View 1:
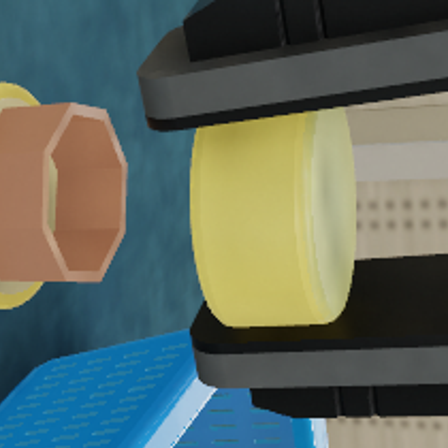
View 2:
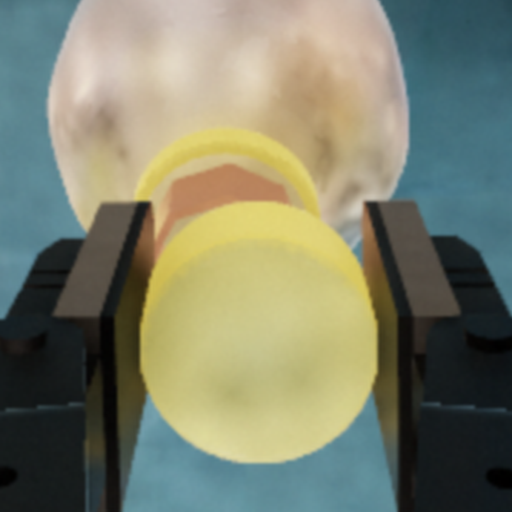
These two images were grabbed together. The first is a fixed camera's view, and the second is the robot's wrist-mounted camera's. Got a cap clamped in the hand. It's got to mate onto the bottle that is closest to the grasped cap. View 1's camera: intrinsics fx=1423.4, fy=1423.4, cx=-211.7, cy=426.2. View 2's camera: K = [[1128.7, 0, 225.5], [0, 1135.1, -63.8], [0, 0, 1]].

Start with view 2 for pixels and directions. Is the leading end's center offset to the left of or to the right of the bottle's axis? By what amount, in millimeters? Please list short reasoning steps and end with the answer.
Leading end at (257, 303), bottle at (224, 268)
Gap along the axis ≈ 15.5 mm
Pushed straight on, it lands at (256, 241)
Its miss has a component of 31.6 px to the right
Scale that way ≈ 6.82 px/mm
Offset = 31.6 / 6.82 = 4.6 mm
=> right, 4.6 mm

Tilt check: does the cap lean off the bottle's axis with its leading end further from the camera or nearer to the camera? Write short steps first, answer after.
If it were straight, the cap would be seen about 34° from end-on
It's seen about 26° from end-on
Its rear end leans 34 - 26 = 8° nearer to the camera, so its leading end points further from the camera
=> further

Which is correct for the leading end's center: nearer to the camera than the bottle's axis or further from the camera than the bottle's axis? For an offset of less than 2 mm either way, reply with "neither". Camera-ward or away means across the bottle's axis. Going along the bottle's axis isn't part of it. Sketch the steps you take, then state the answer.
View 2: leading end at (257, 303), bottle at (224, 268)
View 1: leading end at (220, 210), bottle at (86, 194)
Let g be the gap along the axis, d the offset away from view 2's camera, and s the offset to the right in view 2
s ≈ 4.6 mm
In view 2 it looks 4.3 mm out along the axis: 0.54 g + 0.84 d - 0.02 s = 4.3
In view 1 it looks 16.5 mm out along the axis: 0.88 g - 0.44 d + 0.17 s = 16.5
Solving: g = 15.5 mm, d = -4.7 mm
=> nearer
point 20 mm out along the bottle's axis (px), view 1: (236, 189)
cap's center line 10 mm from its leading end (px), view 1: (303, 203)
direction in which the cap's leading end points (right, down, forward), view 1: [-0.85, 0.00, 0.53]
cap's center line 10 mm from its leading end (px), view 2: (258, 340)
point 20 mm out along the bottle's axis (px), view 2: (221, 355)
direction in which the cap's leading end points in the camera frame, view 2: [0.01, -0.13, 0.99]
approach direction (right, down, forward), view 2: [0.01, -0.28, 0.96]
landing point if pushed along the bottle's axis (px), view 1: (108, 213)

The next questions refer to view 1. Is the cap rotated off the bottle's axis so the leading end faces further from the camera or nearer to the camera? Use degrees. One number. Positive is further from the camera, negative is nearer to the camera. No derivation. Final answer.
-8

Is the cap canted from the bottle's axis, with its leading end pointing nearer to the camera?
yes

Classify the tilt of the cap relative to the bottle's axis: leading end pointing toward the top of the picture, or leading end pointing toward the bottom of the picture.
down
